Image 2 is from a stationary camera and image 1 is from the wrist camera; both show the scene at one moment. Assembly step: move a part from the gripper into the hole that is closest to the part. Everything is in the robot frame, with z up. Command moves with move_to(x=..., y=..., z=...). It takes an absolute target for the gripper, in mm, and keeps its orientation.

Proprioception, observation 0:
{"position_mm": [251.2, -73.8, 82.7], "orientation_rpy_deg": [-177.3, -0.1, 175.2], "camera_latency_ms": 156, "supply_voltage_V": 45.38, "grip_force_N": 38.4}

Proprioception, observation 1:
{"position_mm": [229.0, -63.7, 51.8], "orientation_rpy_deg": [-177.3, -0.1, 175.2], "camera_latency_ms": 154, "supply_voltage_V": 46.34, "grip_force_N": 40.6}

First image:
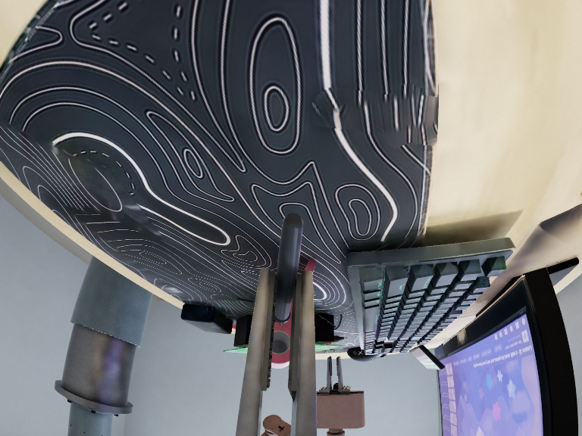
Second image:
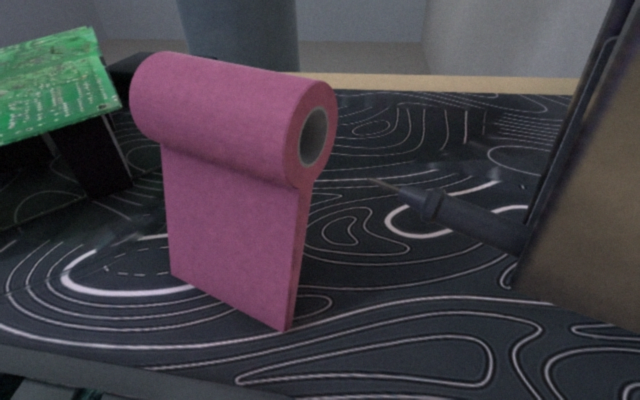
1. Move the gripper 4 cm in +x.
move_to(x=269.0, y=-63.7, z=51.8)
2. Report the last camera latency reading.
154 ms
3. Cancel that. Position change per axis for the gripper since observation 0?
[-22.2, 10.1, -30.9]
